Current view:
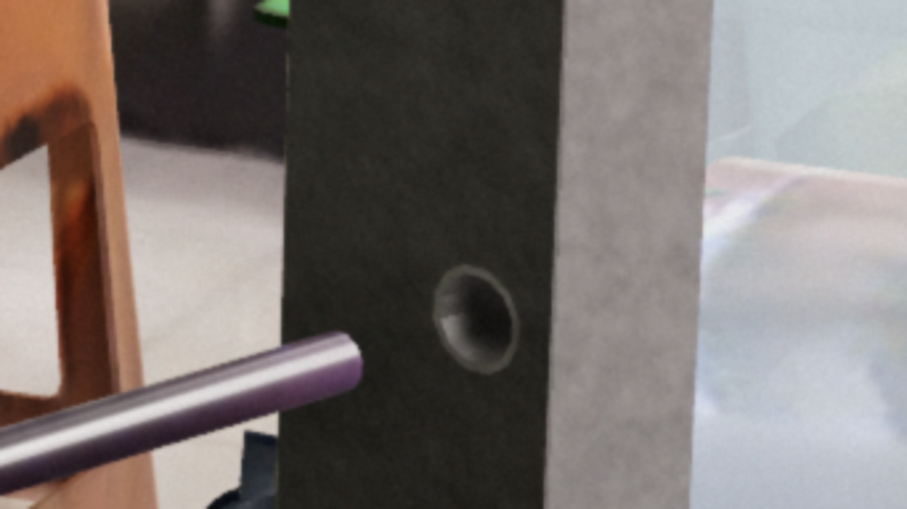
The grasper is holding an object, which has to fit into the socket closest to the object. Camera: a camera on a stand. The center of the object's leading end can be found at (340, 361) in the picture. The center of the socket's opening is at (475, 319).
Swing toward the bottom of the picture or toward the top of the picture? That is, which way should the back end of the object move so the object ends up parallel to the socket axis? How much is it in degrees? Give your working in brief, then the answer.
Leading end at (340, 361)
50 mm back along its center line: (63, 451)
If it were straight, that would be at (59, 446)
The difference has a component of 6.1 px toward the bottom of the picture
At about 8.29 px/mm, that's 6.1 / 8.29 = 0.7 mm
Its back end leans asin(0.7 / 50) = 1° that way, so its leading end points toward the top of the picture
Final answer: 1 deg up
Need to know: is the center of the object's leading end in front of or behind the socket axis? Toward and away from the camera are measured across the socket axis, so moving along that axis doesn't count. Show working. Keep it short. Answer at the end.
Leading end at (340, 361), socket at (475, 319)
Gap along the axis ≈ 18.2 mm
Pushed straight in, it lands at (436, 331)
Its miss has a component of 41.7 px away from the viewer
Scale that way ≈ 5.6 px/mm
Offset = 41.7 / 5.6 = 7.4 mm
Final answer: Behind
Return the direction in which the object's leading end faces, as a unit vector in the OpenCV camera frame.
[0.65, -0.20, 0.73]
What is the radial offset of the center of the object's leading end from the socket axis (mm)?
7.4
